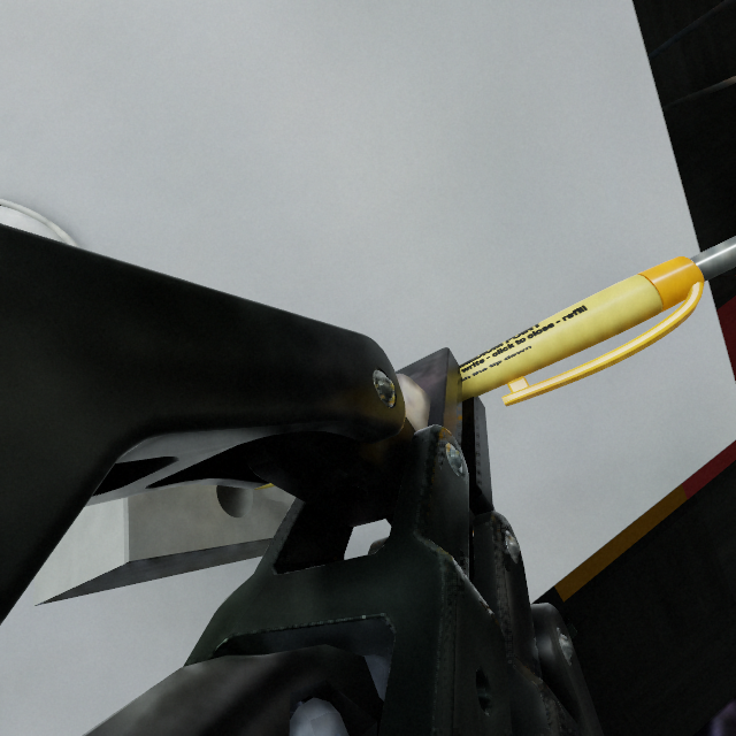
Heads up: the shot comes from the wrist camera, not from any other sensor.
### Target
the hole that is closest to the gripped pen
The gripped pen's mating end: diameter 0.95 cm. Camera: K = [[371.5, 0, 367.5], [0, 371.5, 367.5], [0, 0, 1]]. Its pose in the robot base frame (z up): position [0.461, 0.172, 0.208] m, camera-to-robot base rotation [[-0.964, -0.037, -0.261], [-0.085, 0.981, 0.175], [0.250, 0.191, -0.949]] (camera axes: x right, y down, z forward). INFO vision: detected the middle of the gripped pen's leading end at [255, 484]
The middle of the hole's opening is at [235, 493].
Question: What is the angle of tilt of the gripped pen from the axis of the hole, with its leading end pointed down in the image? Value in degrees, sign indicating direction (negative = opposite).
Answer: 0.0
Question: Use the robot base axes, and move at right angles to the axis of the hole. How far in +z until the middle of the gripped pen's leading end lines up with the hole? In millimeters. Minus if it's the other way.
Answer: 3.5
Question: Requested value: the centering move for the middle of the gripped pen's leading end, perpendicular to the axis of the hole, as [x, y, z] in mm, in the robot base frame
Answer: [2.4, -0.6, 3.5]
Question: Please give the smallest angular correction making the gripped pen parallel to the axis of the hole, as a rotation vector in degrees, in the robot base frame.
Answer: [0, -1, 0]
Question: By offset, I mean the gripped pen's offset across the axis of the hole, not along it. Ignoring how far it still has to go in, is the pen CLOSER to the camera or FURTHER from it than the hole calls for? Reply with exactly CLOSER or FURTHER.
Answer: FURTHER
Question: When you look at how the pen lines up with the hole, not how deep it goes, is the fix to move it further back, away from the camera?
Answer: No
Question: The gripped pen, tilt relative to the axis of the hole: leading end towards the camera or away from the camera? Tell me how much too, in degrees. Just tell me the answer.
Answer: 0.9 degrees away
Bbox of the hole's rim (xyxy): [216, 470, 252, 517]
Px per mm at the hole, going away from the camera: 2.3
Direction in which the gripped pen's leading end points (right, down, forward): [-0.83, 0.46, 0.32]
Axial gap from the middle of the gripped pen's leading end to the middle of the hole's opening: 4.8 mm
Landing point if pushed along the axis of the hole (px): [244, 489]
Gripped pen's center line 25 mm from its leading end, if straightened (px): [316, 454]
